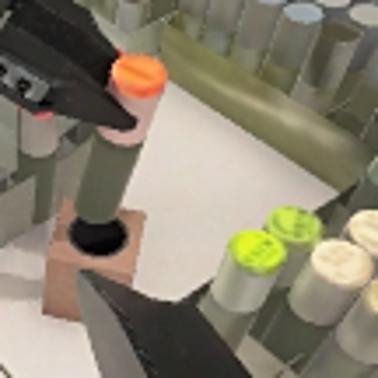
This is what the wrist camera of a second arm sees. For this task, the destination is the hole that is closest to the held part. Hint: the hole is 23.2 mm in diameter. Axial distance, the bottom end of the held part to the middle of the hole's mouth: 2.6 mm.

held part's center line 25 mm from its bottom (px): (107, 171)

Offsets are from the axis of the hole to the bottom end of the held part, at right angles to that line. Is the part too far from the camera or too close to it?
Too far from the camera, by 12 mm.

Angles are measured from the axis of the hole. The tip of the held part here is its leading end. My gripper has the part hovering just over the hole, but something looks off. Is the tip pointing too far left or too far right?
Too far left.

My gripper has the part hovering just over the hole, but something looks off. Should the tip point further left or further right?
Further right.

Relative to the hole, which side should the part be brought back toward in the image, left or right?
Right

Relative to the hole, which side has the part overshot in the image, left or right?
Left
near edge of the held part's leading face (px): (92, 225)
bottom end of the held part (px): (94, 208)
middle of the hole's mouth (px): (98, 234)
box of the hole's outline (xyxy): [71, 214, 125, 255]
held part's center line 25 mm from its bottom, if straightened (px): (101, 169)
